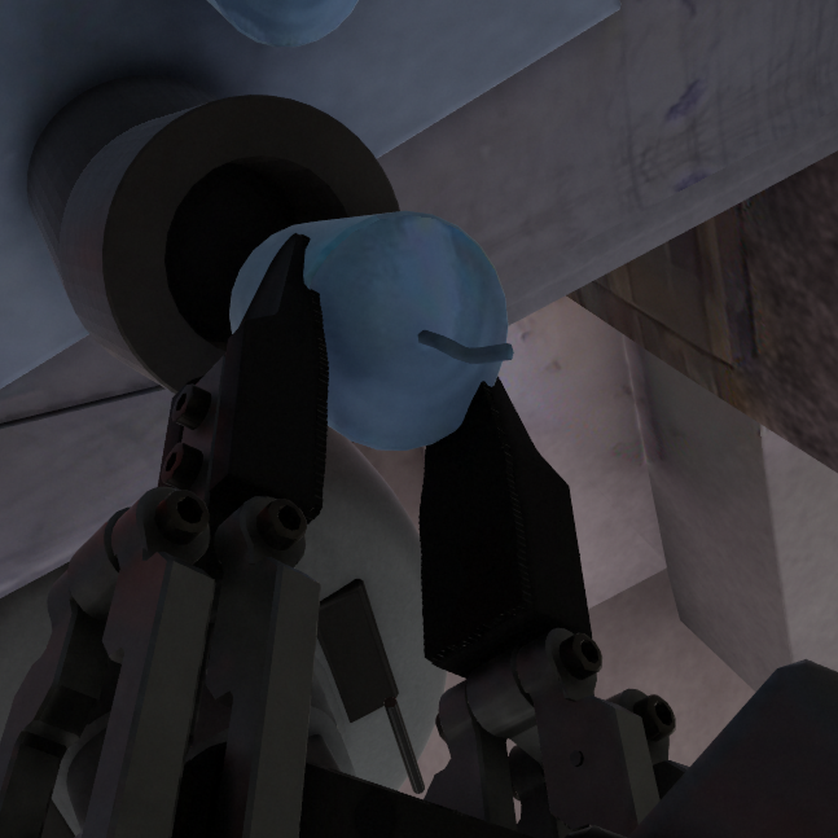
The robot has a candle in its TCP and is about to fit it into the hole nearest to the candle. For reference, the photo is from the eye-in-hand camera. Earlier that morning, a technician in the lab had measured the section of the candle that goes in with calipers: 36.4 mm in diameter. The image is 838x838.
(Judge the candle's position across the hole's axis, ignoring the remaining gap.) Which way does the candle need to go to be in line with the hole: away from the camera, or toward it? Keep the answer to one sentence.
It needs to go toward the camera.

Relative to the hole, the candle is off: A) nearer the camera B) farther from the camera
B

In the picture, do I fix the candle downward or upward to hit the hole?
Fix it upward in the picture.

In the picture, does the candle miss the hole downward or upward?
It misses downward in the picture.
